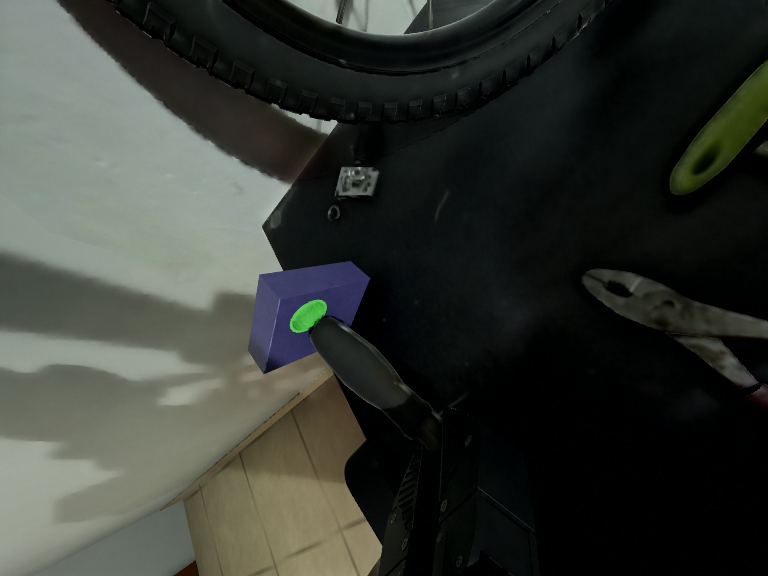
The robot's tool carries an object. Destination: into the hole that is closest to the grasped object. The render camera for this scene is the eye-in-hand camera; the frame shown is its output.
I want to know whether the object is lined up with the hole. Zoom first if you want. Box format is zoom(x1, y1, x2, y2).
zoom(250, 240, 440, 430)
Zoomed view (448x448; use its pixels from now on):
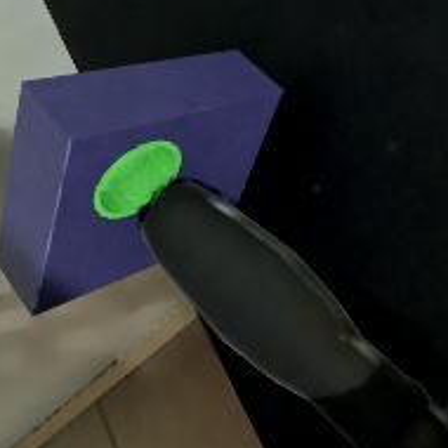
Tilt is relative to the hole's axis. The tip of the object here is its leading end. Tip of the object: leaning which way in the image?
Left
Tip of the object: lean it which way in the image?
Right
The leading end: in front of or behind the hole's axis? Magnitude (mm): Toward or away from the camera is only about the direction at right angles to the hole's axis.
10 mm behind
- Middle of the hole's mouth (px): [139, 180]
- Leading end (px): [164, 203]
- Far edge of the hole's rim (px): [154, 197]
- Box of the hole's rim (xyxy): [99, 146, 175, 213]
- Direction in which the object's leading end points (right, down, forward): [-0.71, -0.55, 0.44]
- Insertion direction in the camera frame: [-0.67, -0.59, 0.45]
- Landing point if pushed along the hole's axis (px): [152, 190]
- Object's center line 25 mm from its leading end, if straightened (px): [208, 253]
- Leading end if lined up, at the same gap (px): [150, 193]
